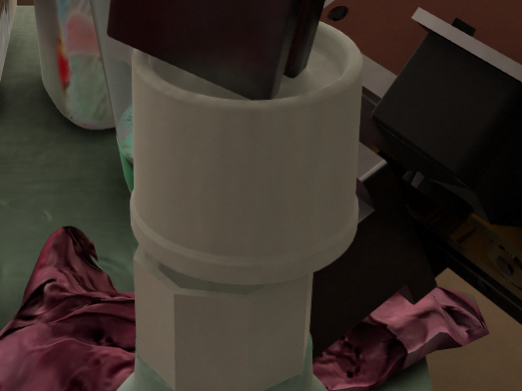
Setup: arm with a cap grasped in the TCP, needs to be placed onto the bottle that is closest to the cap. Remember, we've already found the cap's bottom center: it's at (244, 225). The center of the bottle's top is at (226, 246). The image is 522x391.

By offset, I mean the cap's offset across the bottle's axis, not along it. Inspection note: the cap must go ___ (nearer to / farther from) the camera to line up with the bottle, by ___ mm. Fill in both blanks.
Nearer to, 1.2 mm
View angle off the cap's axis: 57°
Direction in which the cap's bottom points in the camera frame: [-0.03, 0.82, 0.58]
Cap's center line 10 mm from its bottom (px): (245, 162)
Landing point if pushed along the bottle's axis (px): (243, 242)
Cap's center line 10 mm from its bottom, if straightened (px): (245, 162)
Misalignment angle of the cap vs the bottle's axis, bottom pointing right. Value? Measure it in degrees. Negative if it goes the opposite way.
0
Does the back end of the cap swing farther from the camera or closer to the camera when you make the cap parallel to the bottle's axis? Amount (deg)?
0°
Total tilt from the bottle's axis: 0°
